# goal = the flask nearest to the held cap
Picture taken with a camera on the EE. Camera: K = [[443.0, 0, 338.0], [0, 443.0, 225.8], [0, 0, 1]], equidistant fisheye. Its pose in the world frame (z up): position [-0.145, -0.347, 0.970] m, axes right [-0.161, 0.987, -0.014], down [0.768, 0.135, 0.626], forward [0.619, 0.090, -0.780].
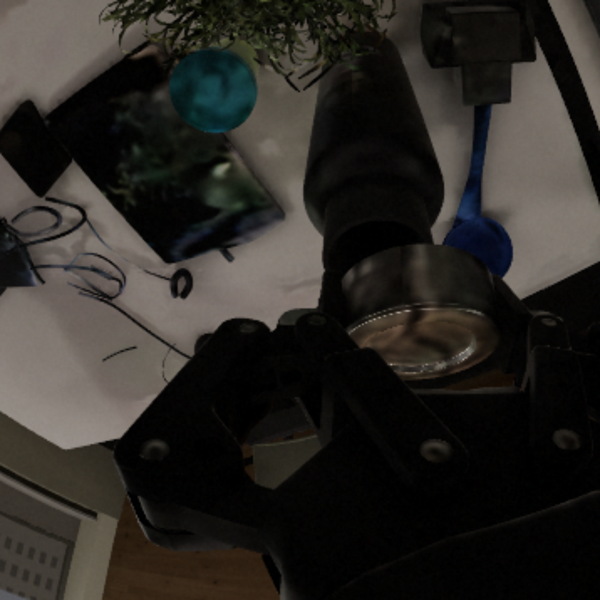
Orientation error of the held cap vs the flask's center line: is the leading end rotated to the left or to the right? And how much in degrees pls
right, 2 degrees

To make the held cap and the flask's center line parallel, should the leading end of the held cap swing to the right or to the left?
left

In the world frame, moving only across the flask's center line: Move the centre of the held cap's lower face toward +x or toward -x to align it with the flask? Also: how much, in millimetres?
+x, 11.9 mm

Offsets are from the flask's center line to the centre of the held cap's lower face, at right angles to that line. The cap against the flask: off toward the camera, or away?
toward the camera

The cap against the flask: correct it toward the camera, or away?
away

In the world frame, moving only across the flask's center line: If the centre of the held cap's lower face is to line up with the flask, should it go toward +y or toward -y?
-y

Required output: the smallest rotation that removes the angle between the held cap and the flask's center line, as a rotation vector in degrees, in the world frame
[1, -9, 0]

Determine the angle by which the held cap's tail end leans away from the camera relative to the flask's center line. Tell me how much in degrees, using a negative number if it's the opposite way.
9

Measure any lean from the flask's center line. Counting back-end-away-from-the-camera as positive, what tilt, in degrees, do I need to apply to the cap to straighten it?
-9 degrees

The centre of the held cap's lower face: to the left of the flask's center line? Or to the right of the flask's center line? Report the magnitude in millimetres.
right, 12.9 mm

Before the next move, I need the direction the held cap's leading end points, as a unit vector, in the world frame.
[-0.16, -0.02, -0.99]
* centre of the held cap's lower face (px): (415, 291)
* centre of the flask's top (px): (379, 260)
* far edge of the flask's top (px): (384, 298)
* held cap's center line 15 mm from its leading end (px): (419, 328)
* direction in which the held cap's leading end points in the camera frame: [0.02, -0.74, 0.67]
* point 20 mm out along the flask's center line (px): (381, 295)
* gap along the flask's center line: 27.6 mm
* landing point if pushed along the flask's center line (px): (408, 242)
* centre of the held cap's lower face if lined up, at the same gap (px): (382, 310)
